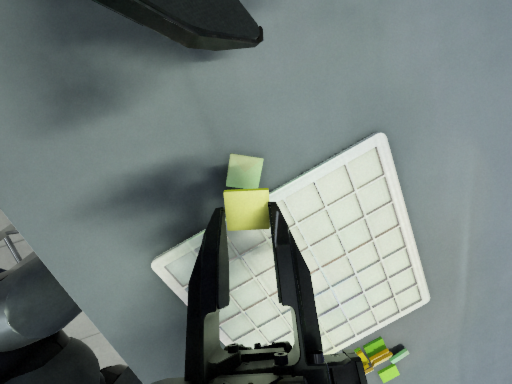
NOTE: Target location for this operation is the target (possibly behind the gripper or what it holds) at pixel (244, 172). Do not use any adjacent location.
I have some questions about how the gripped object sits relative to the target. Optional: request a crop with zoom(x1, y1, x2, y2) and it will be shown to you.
zoom(170, 130, 310, 270)
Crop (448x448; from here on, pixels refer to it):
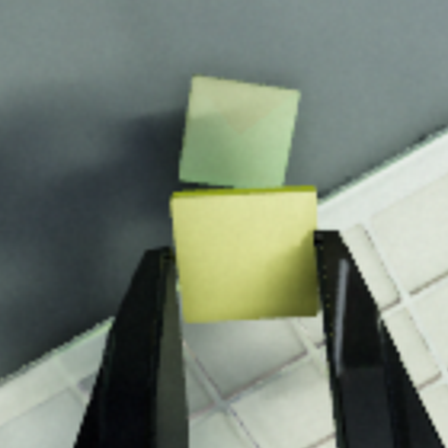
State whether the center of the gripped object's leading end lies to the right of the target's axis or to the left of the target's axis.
left
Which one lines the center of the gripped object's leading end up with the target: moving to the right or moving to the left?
right
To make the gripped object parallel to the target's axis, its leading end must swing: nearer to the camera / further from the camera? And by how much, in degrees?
Hard to tell from this view: probably between 22° nearer and 6° further. A closer look or another angle would help.
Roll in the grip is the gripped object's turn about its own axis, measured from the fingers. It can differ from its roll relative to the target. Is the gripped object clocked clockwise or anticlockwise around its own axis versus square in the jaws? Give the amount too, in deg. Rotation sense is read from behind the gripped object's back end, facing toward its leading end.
2° clockwise
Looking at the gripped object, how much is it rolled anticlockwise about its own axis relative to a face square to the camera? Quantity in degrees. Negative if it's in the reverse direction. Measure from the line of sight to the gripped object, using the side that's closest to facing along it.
5
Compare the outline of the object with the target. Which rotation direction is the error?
Counterclockwise
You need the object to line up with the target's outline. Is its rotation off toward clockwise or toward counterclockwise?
It's off toward counterclockwise.
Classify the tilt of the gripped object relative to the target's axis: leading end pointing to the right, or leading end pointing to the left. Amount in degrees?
Hard to tell from this view: probably between 8° left and 20° right. I'd look again from closer, or from another side.
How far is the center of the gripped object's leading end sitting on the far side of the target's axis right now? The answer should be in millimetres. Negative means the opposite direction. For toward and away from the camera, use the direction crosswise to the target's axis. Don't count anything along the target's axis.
11.0
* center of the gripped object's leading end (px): [248, 252]
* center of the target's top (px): [238, 136]
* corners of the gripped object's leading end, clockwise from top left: [171, 191], [315, 184], [318, 308], [185, 314]
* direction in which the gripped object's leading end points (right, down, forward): [-0.02, -0.38, 0.92]
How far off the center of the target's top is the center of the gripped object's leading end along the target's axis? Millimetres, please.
Unclear from nearly end-on: about 38 to 55 mm. A side view would help.
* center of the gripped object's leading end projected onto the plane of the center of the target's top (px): [228, 184]
